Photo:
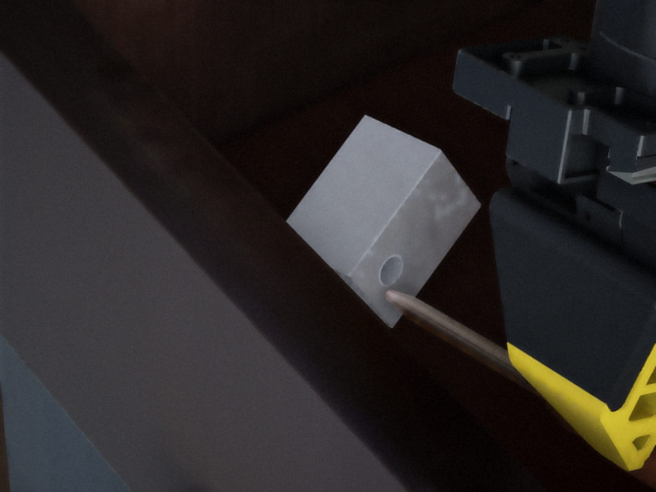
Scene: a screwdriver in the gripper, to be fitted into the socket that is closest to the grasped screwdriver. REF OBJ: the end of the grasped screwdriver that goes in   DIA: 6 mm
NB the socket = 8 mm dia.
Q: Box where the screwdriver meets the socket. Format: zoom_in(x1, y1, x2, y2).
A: zoom_in(340, 230, 480, 370)
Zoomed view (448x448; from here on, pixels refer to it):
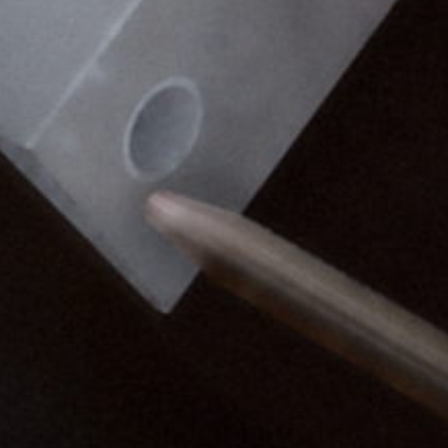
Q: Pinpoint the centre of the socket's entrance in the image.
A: x=162, y=129
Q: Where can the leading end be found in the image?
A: x=158, y=206
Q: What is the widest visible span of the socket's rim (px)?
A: 95 px
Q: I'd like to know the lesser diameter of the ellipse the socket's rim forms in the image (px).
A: 58 px
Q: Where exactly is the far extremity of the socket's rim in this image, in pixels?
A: x=188, y=142
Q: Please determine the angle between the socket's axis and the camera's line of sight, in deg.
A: 53°
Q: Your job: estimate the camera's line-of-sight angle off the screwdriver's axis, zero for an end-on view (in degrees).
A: 45°
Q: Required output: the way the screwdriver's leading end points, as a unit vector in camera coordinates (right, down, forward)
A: [-0.59, -0.34, 0.73]
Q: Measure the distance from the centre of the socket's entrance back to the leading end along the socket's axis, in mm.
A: 1.7 mm
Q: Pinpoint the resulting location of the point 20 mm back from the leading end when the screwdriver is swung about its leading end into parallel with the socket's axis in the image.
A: x=328, y=294
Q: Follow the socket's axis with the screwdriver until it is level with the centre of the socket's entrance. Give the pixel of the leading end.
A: x=144, y=199
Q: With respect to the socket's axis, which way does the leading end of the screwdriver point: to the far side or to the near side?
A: Far side
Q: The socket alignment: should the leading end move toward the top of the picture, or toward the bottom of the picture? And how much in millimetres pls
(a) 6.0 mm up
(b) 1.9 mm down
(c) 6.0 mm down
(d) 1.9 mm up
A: a
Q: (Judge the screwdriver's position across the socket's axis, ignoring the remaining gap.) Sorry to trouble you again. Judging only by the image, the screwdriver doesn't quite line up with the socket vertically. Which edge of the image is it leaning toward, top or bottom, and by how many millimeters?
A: Bottom, 6.0 mm
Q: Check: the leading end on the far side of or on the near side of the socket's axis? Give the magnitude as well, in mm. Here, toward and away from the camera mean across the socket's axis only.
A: Far side, 2.1 mm
